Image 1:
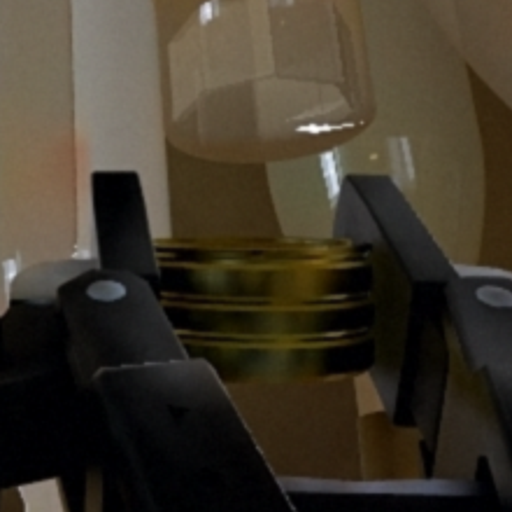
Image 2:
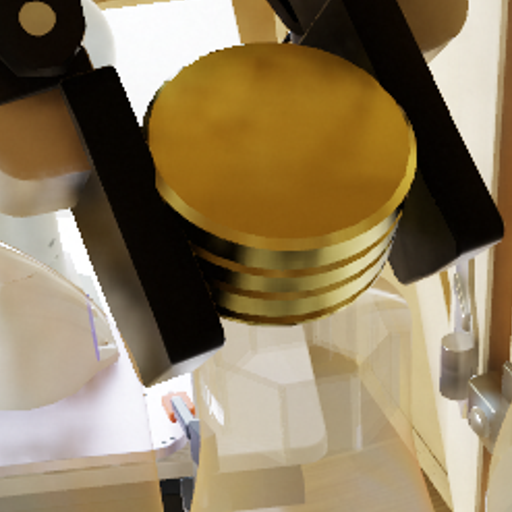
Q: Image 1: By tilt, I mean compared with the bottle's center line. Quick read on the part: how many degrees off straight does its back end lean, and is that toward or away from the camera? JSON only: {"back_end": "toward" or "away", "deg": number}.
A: {"back_end": "away", "deg": 21}
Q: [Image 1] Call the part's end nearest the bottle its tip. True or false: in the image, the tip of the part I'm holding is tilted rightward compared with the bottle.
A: True
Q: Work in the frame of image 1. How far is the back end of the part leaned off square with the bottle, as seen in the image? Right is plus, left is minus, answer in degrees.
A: -5°
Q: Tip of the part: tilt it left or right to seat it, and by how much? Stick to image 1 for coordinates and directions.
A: Left by 5°
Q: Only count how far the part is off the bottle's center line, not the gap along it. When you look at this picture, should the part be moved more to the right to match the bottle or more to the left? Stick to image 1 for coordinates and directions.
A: right
